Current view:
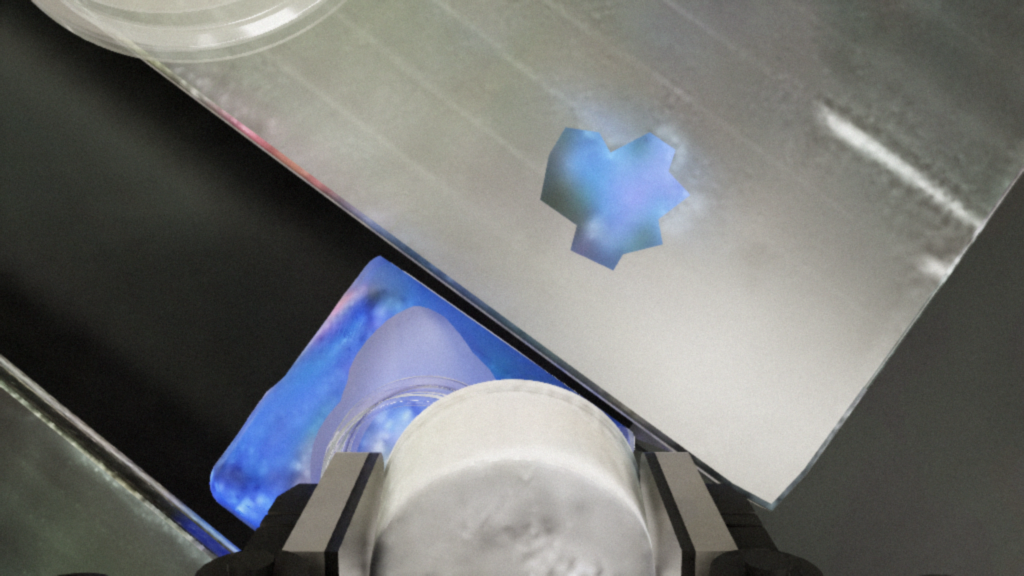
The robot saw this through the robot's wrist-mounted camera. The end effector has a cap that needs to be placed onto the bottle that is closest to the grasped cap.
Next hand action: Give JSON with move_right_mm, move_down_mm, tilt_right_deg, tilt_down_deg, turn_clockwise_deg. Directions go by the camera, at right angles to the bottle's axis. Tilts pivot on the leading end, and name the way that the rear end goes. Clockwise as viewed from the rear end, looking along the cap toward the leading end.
{"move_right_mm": -17.0, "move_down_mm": 0.4, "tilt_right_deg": -1, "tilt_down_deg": -24, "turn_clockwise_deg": 0}

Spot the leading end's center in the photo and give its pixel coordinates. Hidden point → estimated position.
[511, 498]

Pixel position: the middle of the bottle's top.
[415, 489]

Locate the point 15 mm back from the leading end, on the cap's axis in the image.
[512, 552]

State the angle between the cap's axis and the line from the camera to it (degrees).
30.0

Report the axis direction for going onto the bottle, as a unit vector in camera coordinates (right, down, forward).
[0.00, 0.10, 0.99]

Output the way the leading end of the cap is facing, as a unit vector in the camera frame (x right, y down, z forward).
[-0.01, -0.31, 0.95]

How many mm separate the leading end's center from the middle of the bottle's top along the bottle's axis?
Can't tell exactly from nearly end-on: probably 8 to 27 mm. A look from the side would settle it.

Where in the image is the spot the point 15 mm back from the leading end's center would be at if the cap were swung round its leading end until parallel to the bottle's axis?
[511, 509]

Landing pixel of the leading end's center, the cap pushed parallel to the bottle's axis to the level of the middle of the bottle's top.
[511, 486]
